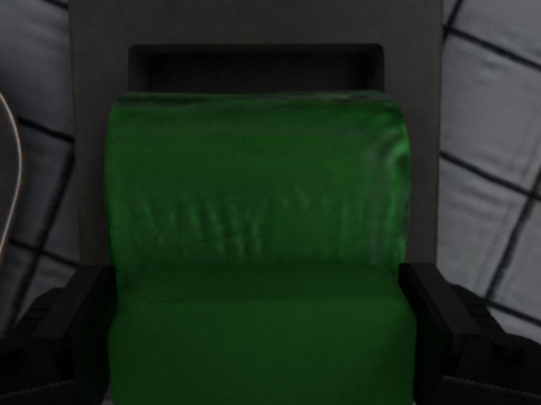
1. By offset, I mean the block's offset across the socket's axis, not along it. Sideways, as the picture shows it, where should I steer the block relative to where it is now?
Further right
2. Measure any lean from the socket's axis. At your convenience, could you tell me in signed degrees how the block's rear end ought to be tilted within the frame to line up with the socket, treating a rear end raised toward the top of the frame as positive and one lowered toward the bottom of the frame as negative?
+7.2°
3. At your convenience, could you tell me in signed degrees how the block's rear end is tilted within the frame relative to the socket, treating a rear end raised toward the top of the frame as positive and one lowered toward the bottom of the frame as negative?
-7.2°
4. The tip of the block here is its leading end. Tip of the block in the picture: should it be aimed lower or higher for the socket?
lower
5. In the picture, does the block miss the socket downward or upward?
It misses downward in the picture.
